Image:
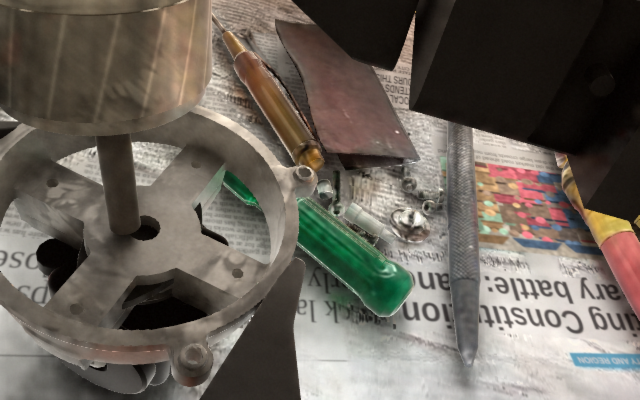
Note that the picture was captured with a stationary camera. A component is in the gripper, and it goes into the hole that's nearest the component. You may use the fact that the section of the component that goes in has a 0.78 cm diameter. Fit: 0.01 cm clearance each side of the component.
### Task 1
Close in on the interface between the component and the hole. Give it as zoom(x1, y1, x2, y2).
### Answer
zoom(70, 130, 200, 260)
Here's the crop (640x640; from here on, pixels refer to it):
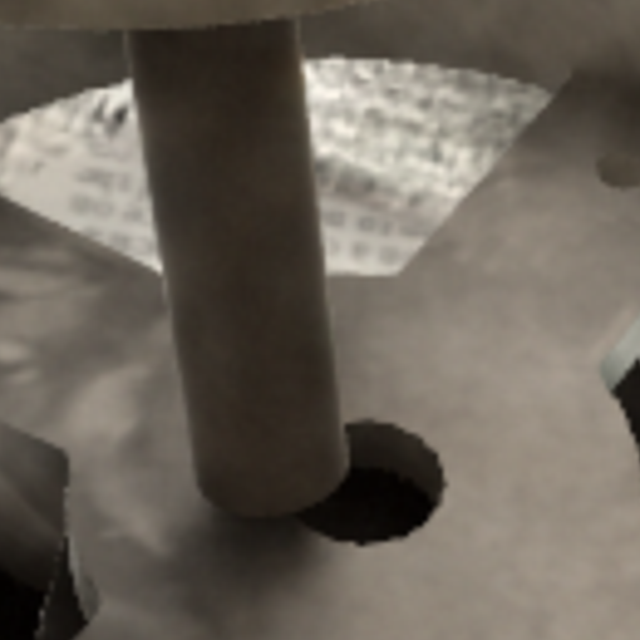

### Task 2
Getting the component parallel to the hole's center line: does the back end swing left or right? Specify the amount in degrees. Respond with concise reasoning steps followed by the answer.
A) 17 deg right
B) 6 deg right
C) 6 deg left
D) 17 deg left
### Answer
Bottom at (271, 467)
20 mm back along its center line: (229, 156)
If it were straight, that would be at (274, 215)
The difference has a component of 49.1 px left
At about 21.96 px/mm, that's 49.1 / 21.96 = 2.2 mm
Its back end leans asin(2.2 / 20) = 6° that way, so its bottom points right
So: B

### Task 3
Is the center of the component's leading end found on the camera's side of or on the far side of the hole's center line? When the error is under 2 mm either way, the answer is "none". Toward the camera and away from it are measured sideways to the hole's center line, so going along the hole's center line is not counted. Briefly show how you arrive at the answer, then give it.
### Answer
Bottom at (271, 467), hole at (364, 481)
Gap along the axis ≈ 2.2 mm
Pushed straight in, it lands at (271, 492)
Its miss has a component of 12.3 px towards the camera
Scale that way ≈ 14.92 px/mm
Offset = 12.3 / 14.92 = 0.8 mm
So: none

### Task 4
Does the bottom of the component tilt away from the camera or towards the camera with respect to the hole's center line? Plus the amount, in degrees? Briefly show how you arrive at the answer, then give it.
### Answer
If it were straight, the component would be seen about 37° from end-on
It's seen about 50° from end-on
Its back end leans 50 - 37 = 13° away from the camera, so its bottom points towards the camera
So: towards, 13 deg
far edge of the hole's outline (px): (365, 421)
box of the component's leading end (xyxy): [194, 420, 347, 516]
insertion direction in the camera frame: [-0.26, 0.63, 0.73]
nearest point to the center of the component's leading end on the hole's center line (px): (365, 456)
